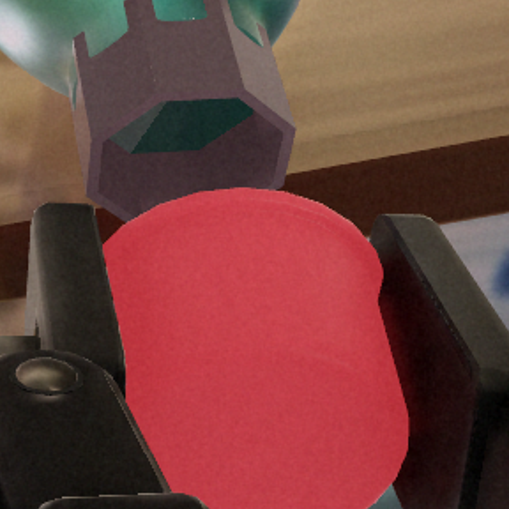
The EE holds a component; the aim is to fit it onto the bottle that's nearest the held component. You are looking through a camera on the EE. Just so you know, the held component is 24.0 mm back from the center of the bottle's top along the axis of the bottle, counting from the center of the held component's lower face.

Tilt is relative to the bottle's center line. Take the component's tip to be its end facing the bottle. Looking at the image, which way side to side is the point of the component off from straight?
Right
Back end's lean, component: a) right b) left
b
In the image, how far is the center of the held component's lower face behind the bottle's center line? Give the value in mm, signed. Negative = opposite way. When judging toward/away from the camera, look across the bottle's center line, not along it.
-3.9
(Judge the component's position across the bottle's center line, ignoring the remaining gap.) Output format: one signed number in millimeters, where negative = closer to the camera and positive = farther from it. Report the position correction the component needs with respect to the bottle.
3.9
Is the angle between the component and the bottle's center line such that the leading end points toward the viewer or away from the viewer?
away
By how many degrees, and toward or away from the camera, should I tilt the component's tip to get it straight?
9 degrees, toward the camera.
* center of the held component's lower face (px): [229, 304]
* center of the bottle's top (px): [188, 163]
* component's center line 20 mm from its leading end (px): [253, 450]
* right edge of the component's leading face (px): [385, 275]
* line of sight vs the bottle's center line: 49°
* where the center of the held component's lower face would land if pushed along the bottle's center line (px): [187, 141]
